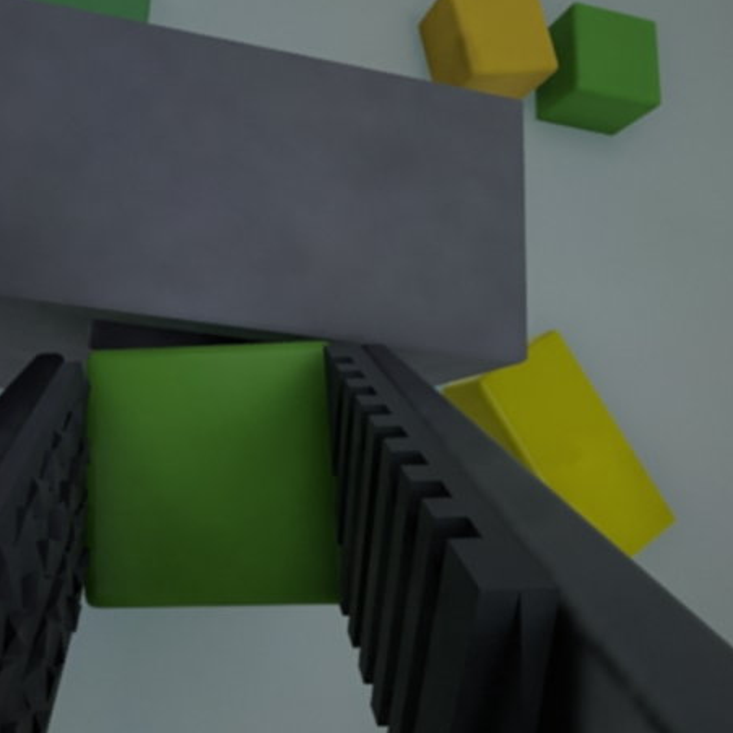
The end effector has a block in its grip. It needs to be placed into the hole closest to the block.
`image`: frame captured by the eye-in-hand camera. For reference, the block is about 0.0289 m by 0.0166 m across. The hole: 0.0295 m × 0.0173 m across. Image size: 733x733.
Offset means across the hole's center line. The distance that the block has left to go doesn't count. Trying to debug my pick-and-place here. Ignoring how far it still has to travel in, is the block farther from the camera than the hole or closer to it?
Closer
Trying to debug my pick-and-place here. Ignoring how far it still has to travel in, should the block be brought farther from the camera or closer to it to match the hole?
Farther
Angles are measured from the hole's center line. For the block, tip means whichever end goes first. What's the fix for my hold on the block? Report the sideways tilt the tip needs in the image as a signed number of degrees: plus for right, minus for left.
7°
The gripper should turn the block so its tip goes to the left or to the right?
So the tip goes to the right.
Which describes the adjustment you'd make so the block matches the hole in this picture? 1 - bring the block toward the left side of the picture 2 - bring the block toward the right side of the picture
1
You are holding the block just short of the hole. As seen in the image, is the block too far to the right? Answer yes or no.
Yes
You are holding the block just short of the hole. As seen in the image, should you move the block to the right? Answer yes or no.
No
